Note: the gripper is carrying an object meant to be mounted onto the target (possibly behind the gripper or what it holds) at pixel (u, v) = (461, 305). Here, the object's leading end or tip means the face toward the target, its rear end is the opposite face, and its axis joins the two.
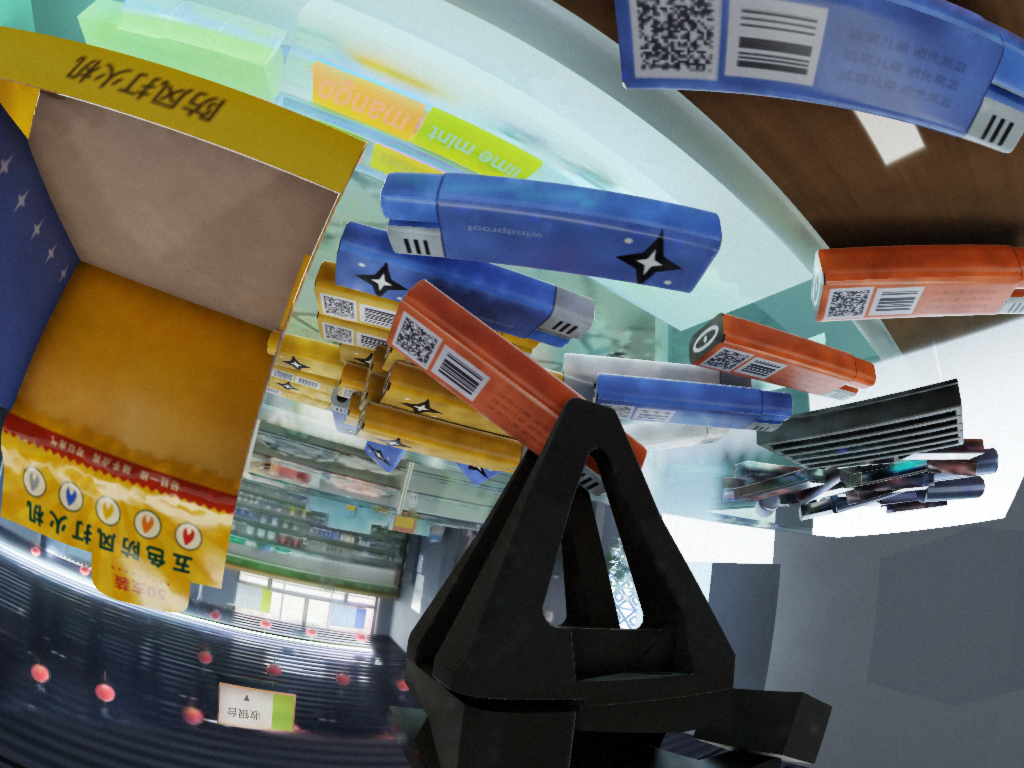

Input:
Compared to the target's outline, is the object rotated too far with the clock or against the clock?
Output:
against

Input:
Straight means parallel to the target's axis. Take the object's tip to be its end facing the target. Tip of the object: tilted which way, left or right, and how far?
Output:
21° to the right

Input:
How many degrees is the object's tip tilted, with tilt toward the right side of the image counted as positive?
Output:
21°

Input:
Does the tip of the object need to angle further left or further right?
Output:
Further left

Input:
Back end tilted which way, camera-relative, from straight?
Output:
Toward the camera.

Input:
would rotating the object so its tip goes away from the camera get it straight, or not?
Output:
no

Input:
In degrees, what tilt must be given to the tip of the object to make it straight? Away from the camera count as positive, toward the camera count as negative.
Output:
-20°

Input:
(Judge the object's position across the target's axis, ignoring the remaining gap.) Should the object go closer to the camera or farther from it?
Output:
Closer

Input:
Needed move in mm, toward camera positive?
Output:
1.2 mm

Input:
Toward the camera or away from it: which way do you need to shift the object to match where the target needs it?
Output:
Toward

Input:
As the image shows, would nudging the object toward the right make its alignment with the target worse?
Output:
Yes

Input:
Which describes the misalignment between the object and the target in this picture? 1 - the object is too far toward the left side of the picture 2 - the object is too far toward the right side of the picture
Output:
2
